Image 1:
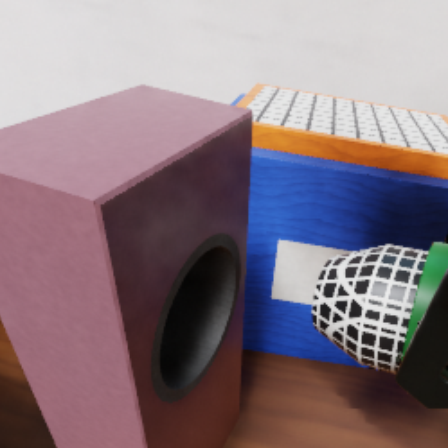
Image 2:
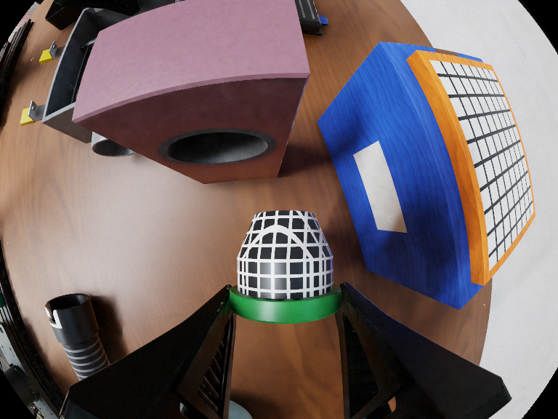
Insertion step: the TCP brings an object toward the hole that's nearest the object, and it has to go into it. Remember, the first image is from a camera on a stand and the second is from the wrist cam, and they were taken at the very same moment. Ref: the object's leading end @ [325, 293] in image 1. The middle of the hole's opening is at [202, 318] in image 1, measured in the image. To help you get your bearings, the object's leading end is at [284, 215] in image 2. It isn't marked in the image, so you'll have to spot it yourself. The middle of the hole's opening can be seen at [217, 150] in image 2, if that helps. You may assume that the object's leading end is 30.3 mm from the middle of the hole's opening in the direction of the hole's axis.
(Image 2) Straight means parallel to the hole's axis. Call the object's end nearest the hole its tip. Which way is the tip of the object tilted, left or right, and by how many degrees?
Right, 5.2 degrees
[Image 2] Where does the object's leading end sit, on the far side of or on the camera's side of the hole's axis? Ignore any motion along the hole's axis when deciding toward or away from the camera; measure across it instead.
camera's side
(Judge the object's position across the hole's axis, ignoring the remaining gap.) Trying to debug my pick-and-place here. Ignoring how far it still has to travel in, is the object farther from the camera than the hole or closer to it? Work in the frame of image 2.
Closer
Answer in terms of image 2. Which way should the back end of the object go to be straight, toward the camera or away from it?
Away from the camera, by 8.5°.
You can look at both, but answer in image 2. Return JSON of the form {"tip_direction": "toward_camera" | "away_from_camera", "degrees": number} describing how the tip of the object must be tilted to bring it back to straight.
{"tip_direction": "toward_camera", "degrees": 8.5}
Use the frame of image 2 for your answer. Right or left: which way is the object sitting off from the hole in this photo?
right
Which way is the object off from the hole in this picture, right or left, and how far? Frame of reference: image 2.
Right, 26.5 mm
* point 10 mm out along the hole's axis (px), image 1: [233, 328]
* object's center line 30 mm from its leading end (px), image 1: [417, 314]
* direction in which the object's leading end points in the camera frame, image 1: [-0.91, -0.22, 0.34]
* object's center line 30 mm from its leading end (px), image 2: [285, 287]
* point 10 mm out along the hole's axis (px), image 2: [218, 173]
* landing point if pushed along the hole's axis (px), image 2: [278, 144]
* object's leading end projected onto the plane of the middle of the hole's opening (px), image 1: [241, 267]
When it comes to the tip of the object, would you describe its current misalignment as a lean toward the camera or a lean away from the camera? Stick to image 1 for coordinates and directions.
Away
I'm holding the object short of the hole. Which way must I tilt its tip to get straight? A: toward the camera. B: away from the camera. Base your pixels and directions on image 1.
A
